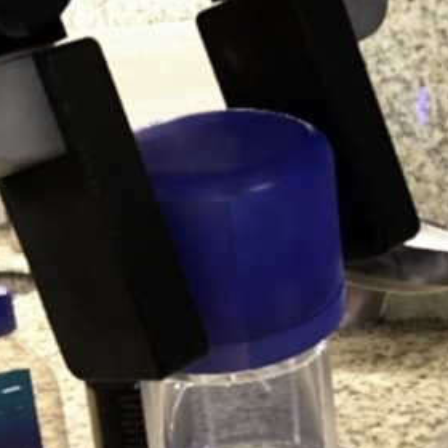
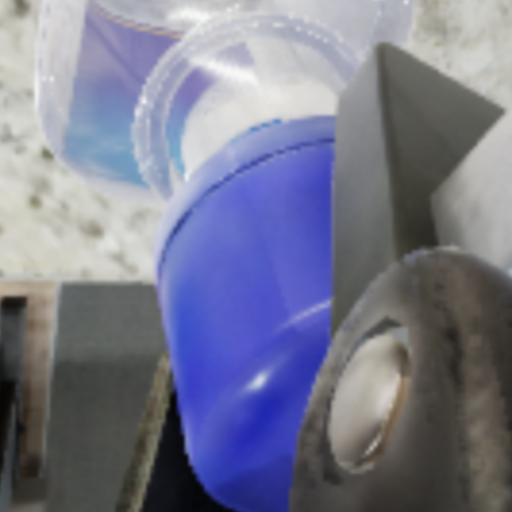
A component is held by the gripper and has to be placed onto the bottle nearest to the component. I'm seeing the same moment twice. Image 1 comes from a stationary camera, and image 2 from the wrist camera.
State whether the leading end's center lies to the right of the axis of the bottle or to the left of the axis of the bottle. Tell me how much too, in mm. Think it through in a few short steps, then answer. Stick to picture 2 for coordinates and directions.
Leading end at [302, 236], bottle at [292, 206]
Gap along the axis ≈ 5.4 mm
Pushed straight on, it lands at [291, 209]
Its miss has a component of 1.4 px to the left
Scale that way ≈ 9.08 px/mm
Offset = 1.4 / 9.08 = 0.2 mm
Final answer: 0.2 mm left
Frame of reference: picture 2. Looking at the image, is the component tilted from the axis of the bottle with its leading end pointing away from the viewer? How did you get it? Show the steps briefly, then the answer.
If it were straight, the component would be seen about 36° from end-on
It's seen about 46° from end-on
Its back end leans 46 - 36 = 10° away from the viewer, so its leading end points toward the viewer
Final answer: No
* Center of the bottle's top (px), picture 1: [233, 351]
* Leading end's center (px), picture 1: [227, 313]
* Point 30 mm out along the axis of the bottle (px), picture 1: [208, 123]
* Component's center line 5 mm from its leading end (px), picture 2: [315, 270]
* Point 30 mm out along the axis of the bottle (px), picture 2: [373, 412]
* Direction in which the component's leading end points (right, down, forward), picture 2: [-0.29, -0.58, 0.76]
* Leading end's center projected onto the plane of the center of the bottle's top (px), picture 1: [232, 352]
